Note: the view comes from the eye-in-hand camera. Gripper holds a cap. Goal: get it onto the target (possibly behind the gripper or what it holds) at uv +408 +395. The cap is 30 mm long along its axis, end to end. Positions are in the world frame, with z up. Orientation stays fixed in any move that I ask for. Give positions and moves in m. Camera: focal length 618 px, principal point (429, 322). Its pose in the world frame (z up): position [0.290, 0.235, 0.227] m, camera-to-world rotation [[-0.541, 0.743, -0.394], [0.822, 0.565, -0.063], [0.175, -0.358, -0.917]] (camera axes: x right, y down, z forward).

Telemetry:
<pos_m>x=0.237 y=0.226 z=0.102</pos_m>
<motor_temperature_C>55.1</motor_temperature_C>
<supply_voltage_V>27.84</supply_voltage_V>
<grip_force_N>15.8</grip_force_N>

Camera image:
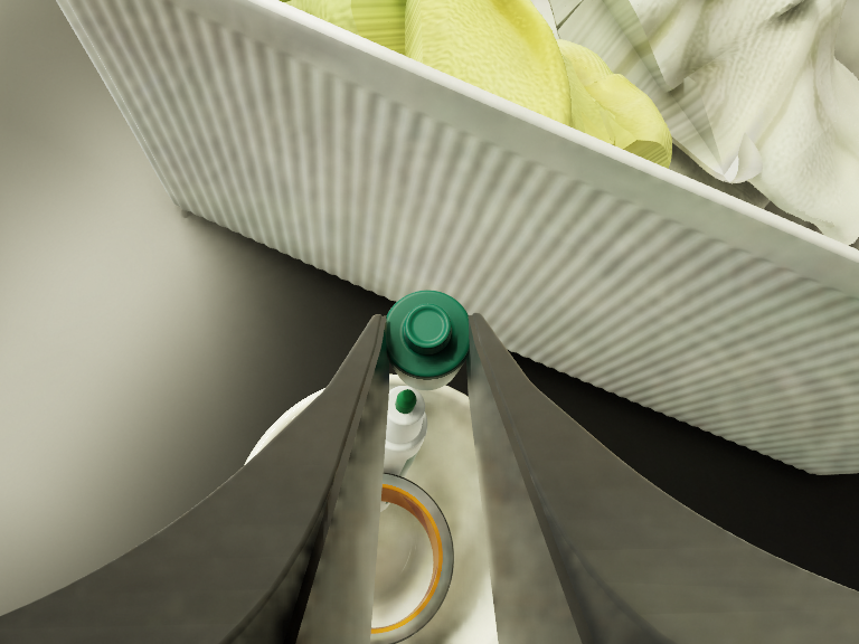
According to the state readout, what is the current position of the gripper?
x=0.237 y=0.226 z=0.102
